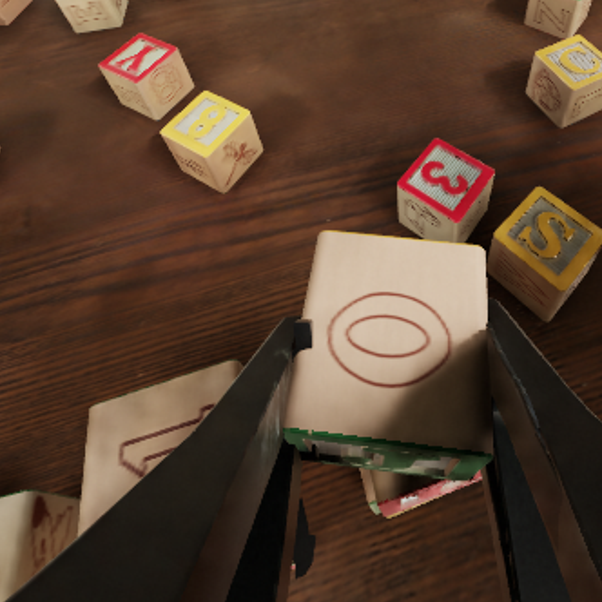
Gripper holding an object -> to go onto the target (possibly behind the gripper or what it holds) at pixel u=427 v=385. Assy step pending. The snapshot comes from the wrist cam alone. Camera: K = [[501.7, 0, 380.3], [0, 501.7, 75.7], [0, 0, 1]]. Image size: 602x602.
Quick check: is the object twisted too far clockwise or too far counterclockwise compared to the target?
clockwise

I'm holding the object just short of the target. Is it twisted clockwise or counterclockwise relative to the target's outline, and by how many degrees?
Clockwise, 22 degrees.

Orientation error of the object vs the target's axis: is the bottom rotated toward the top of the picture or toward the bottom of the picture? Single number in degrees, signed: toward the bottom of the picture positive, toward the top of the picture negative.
0

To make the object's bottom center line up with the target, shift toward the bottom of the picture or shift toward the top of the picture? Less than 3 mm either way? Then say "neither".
neither

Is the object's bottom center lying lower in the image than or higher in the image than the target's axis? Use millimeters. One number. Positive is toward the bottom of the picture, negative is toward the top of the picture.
-1

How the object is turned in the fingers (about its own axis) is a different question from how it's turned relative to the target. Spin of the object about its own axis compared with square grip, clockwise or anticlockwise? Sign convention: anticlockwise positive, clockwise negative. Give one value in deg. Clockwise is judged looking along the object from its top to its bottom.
-8

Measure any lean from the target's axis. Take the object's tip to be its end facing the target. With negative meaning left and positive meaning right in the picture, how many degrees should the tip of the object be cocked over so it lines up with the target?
3°

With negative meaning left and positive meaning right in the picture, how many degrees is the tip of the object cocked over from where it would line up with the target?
-3°

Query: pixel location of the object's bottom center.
(390, 376)

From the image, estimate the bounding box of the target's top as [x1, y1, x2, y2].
[339, 290, 529, 507]

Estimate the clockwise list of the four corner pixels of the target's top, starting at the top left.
(339, 331), (465, 290), (529, 448), (378, 507)

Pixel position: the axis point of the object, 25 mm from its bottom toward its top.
(393, 335)

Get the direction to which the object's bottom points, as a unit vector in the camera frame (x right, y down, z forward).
[-0.01, 0.69, 0.72]

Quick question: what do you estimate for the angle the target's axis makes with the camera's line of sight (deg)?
13°

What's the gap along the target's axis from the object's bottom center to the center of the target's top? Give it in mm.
Hard to tell when looking along the axis: probably 0 to 5 mm. A side view would settle it.

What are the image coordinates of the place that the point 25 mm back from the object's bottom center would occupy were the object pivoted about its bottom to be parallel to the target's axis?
(385, 334)

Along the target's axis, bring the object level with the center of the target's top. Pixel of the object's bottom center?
(390, 380)
